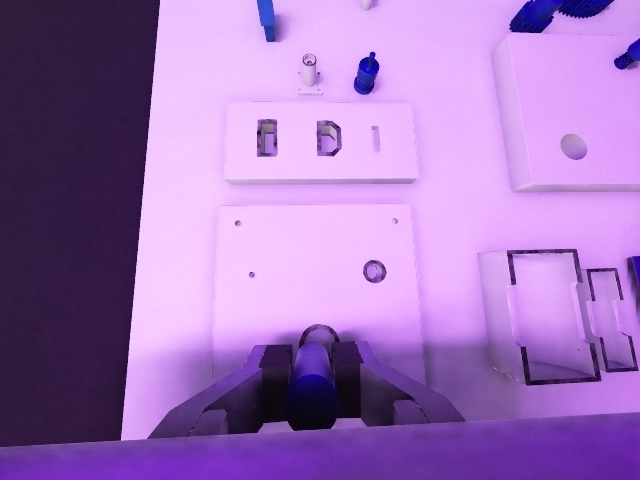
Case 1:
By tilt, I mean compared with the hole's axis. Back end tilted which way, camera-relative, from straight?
Toward the camera.
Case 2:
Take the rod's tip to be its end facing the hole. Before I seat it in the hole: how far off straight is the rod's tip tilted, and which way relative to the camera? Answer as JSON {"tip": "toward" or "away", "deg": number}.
{"tip": "away", "deg": 7}
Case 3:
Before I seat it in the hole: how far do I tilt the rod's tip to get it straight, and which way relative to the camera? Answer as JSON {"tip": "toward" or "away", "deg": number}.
{"tip": "toward", "deg": 7}
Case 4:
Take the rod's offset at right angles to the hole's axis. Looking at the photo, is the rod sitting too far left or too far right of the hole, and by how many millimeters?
Too far left, 4.2 mm
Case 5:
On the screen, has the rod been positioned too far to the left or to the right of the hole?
It has been positioned too far to the left.
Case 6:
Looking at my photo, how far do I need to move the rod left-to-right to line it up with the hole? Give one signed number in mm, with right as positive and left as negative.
+4.2 mm
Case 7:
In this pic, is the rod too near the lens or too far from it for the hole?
Too far
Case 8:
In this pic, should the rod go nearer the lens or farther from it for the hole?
Nearer
